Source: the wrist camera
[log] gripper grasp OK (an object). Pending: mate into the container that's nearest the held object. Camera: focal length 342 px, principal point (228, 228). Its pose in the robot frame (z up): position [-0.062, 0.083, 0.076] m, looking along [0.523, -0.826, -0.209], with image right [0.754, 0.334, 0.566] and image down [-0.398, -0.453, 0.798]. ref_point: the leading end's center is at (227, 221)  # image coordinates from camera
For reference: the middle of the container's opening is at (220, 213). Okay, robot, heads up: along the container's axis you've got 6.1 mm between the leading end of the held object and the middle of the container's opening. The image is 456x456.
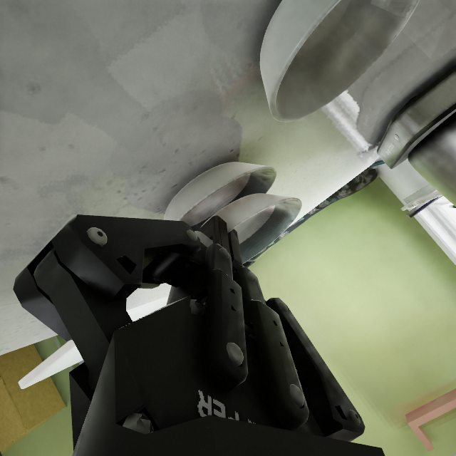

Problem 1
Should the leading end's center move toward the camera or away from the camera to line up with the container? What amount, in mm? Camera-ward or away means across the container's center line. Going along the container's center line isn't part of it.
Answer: Unclear from this view: probably between 7.0 mm toward and 5.0 mm away. A closer look or another angle would help.

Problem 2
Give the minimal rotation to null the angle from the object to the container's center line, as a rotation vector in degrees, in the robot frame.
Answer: [5, 3, 0]

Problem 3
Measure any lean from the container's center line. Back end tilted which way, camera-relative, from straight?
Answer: Toward the camera.

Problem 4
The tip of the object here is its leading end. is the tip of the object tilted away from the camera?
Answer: yes

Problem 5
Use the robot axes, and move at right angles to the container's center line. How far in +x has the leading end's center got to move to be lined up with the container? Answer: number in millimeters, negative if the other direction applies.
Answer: -3.0

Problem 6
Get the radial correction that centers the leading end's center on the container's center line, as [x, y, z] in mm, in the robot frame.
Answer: [-3.0, 2.5, 0.0]

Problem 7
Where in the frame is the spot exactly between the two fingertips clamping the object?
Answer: (214, 234)

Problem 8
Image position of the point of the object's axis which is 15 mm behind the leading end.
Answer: (240, 239)

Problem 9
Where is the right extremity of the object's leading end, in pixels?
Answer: (263, 195)

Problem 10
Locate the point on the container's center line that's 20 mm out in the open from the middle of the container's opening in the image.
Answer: (238, 238)

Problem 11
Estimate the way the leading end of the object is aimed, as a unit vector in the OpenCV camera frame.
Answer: [-0.55, -0.78, 0.30]

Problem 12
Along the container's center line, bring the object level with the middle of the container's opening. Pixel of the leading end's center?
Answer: (222, 213)
